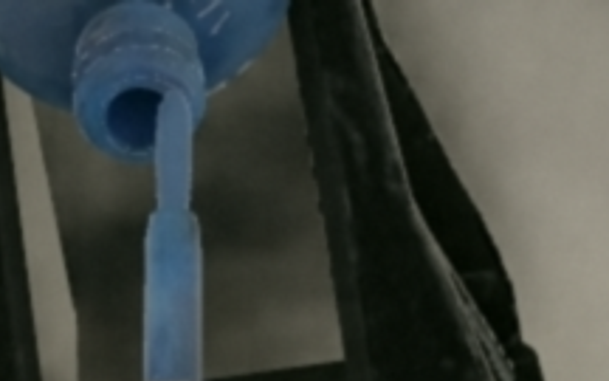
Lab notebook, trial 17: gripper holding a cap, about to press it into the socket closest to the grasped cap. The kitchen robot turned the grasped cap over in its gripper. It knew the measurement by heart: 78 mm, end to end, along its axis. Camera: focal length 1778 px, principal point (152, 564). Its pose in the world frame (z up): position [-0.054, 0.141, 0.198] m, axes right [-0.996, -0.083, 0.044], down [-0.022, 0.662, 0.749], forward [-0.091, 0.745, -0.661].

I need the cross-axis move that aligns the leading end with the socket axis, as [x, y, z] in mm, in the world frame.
[2.7, 4.2, 0.0]
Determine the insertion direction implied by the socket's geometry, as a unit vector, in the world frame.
[0.00, 0.00, -1.00]
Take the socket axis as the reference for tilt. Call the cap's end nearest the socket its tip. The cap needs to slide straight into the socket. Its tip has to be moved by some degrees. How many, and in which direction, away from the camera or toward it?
19 degrees, away from the camera.
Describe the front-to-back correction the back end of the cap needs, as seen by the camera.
Leaning toward the camera
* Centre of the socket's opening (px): (139, 117)
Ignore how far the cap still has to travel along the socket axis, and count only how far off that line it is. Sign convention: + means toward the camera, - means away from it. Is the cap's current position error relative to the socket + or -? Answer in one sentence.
The error is +.
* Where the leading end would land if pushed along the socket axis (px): (172, 81)
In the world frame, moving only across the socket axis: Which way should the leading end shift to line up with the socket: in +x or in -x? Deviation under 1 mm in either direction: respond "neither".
+x
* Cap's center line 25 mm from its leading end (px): (172, 332)
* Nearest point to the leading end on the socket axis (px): (140, 131)
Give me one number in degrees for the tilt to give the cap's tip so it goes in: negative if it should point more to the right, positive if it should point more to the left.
+4°
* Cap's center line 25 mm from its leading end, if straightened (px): (189, 267)
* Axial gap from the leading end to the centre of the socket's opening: 2.1 mm
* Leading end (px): (174, 94)
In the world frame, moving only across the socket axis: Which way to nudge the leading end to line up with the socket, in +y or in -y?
+y
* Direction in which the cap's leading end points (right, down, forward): [0.01, -0.93, 0.38]
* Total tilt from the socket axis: 20°
